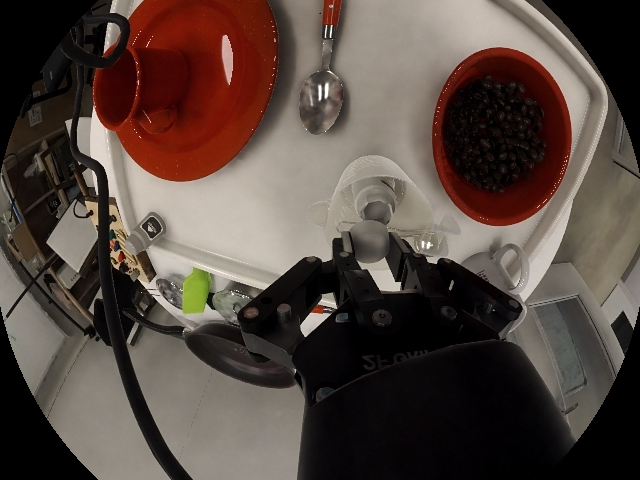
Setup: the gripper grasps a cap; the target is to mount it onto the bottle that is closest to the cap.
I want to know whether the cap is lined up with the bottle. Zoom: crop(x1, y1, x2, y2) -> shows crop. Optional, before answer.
crop(320, 180, 420, 280)
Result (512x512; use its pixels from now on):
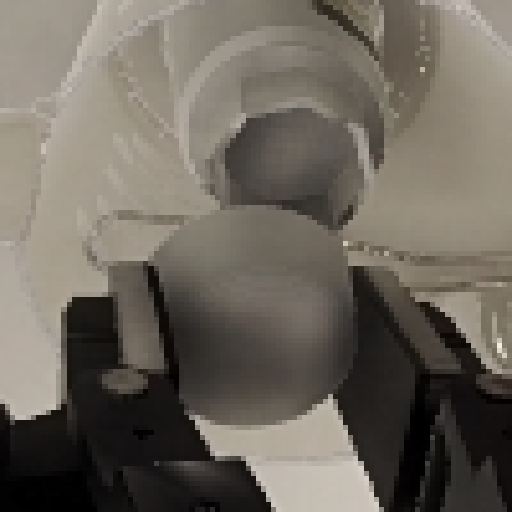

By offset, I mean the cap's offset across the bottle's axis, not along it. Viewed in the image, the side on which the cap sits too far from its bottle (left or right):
Left

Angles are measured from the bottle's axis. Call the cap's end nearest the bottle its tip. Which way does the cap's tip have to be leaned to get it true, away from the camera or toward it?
Away

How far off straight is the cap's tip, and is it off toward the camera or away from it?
6.1°, toward the camera

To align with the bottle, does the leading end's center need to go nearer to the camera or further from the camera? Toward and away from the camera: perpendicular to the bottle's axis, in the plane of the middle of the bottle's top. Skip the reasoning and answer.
nearer

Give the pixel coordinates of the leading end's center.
(245, 293)

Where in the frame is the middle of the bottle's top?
(291, 174)

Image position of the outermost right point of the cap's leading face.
(351, 277)

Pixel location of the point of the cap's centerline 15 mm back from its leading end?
(259, 363)

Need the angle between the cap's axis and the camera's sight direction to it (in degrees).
41.1 deg

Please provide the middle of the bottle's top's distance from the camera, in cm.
17.8 cm

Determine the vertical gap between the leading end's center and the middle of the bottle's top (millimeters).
14.3 mm

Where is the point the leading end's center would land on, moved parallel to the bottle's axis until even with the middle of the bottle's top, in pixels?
(242, 241)

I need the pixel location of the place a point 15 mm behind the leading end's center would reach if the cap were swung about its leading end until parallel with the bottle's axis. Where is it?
(247, 356)

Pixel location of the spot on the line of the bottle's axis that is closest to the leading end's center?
(298, 222)
